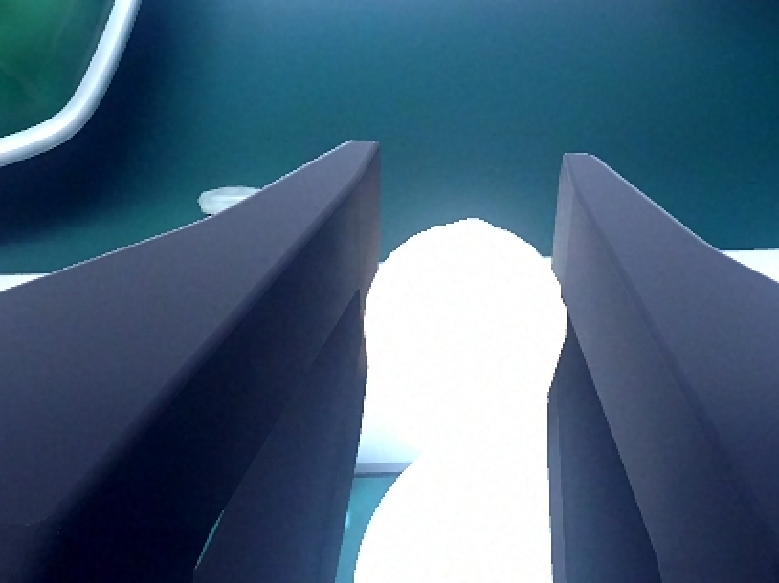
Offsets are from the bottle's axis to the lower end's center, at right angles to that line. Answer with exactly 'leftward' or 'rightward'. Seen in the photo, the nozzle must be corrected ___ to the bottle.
rightward

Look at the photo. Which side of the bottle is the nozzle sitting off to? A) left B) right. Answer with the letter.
A

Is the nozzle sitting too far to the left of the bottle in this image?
Yes

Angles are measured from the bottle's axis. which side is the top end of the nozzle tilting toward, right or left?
right

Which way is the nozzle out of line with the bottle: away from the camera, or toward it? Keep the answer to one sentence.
It is out of line away from the camera.

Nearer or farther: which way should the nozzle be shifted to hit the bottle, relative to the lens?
Nearer

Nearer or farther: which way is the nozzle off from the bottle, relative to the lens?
Farther

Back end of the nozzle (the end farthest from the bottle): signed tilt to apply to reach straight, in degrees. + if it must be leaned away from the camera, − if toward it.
17°

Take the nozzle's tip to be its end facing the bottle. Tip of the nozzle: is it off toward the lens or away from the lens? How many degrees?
Away from the lens, 17°
